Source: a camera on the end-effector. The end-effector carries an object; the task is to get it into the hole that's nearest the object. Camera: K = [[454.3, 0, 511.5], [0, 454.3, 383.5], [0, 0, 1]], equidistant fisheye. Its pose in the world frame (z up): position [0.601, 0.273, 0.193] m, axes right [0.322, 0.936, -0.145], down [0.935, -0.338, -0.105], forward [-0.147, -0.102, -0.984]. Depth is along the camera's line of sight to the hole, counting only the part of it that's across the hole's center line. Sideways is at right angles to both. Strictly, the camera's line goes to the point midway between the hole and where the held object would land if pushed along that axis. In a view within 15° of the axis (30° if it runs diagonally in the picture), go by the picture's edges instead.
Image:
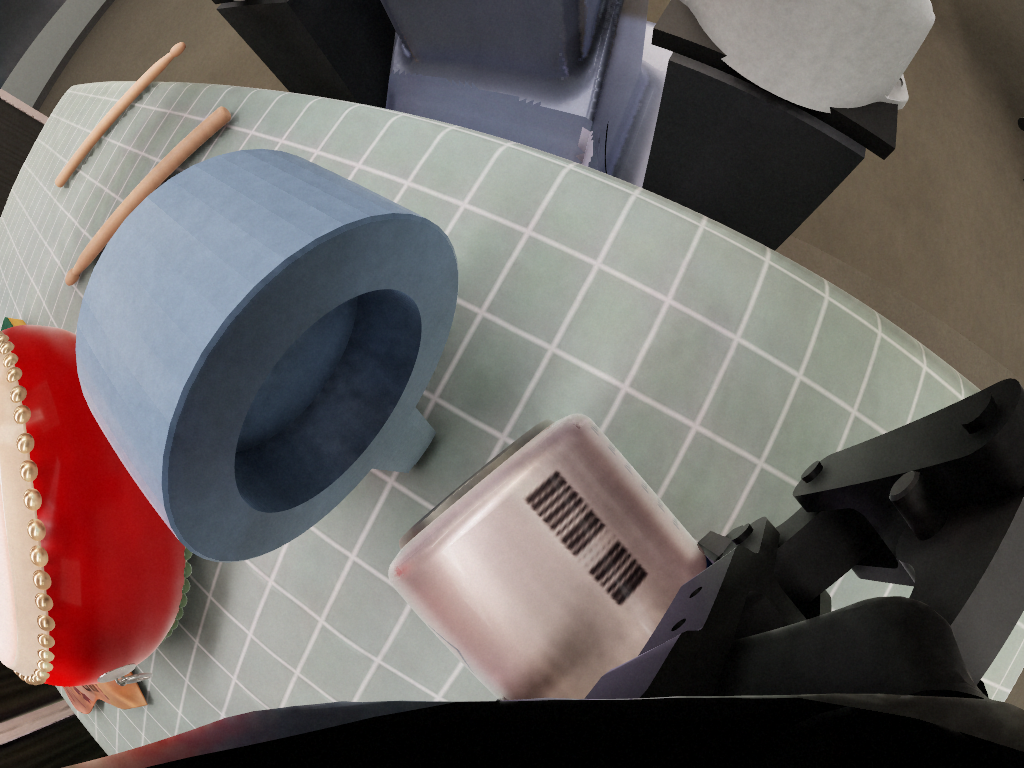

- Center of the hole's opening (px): [338, 408]
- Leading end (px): [473, 480]
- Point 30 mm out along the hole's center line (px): [423, 474]
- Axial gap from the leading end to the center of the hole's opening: 40.8 mm
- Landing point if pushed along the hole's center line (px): [356, 395]
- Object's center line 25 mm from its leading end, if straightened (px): [554, 535]
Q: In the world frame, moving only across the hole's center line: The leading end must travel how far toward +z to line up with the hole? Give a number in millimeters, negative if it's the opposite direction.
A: 5.2
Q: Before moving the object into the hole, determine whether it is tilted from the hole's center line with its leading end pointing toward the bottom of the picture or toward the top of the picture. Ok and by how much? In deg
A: 15° up
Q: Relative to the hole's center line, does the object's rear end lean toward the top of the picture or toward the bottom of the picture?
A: Down
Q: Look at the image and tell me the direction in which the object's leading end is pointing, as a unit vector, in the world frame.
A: [-0.93, -0.37, 0.02]
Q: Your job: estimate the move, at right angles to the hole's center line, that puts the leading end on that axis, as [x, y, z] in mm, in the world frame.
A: [3.0, -3.9, 5.2]
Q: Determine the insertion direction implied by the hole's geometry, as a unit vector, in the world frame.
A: [-0.79, -0.61, 0.00]
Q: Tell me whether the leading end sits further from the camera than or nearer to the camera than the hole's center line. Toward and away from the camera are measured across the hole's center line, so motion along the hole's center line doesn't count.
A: Further
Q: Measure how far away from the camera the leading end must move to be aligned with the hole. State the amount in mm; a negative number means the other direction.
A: -3.9
